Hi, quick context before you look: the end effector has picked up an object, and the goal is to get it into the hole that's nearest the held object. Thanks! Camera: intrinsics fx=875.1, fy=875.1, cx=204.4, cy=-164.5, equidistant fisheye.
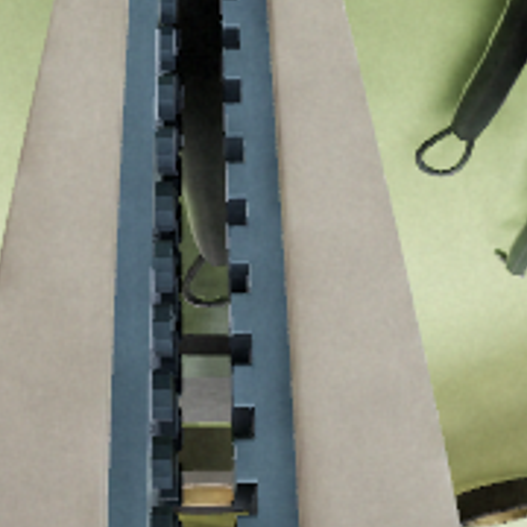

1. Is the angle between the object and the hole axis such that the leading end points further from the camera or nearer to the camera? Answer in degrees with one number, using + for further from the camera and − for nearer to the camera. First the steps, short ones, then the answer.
If it were straight, the object would be seen about 26° from end-on
It's seen about 19° from end-on
Its back end leans 26 - 19 = 7° nearer to the camera, so its leading end points further from the camera
Final answer: 7
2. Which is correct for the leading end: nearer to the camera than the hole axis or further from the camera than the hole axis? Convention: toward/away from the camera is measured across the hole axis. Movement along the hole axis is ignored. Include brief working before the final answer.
Leading end at (209, 304), hole at (205, 344)
Gap along the axis ≈ 2.5 mm
Pushed straight in, it lands at (208, 311)
Its miss has a component of 33.9 px further from the camera
Scale that way ≈ 5.59 px/mm
Offset = 33.9 / 5.59 = 6.1 mm
Final answer: further
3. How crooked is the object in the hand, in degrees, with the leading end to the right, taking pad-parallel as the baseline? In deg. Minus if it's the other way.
-3
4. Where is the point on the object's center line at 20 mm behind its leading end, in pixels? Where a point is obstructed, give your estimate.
(213, 257)
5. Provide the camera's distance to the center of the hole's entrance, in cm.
14.2 cm
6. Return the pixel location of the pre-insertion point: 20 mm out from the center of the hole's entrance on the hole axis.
(211, 289)
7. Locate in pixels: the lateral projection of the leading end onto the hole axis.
(206, 338)
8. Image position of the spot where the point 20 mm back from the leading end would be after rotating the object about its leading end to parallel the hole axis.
(215, 243)
